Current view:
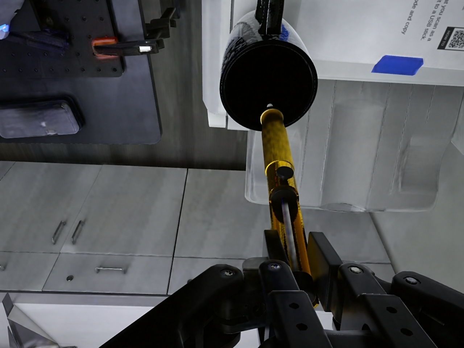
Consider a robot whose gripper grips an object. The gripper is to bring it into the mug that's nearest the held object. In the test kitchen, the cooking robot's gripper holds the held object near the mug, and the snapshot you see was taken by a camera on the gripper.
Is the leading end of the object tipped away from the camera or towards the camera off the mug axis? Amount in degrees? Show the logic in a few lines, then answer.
Leading end at (269, 106)
50 mm back along its center line: (274, 135)
If it were straight, that would be at (274, 136)
The difference has a component of 1.0 px towards the camera
At about 1.05 px/mm, that's 1.0 / 1.05 = 1.0 mm
Its tail end leans asin(1.0 / 50) = 1° that way, so its leading end points away from the camera
So: 1° away

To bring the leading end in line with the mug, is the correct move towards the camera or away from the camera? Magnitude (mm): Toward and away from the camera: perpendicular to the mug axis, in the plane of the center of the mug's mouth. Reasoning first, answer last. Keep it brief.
Leading end at (269, 106), mug at (268, 90)
Gap along the axis ≈ 2.0 mm
Pushed straight in, it lands at (269, 105)
Its miss has a component of 14.3 px away from the camera
Scale that way ≈ 1.0 px/mm
Offset = 14.3 / 1.0 = 14.3 mm
So: 14.3 mm towards

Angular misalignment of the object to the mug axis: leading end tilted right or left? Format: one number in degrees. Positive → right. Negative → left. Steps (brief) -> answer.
Leading end at (269, 106)
50 mm back along its center line: (274, 135)
If it were straight, that would be at (274, 136)
The difference has a component of 0.3 px left
At about 1.27 px/mm, that's 0.3 / 1.27 = 0.2 mm
Its tail end leans asin(0.2 / 50) = 0° that way
So: 0
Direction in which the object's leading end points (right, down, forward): [0.02, -0.63, 0.78]
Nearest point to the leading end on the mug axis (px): (268, 91)
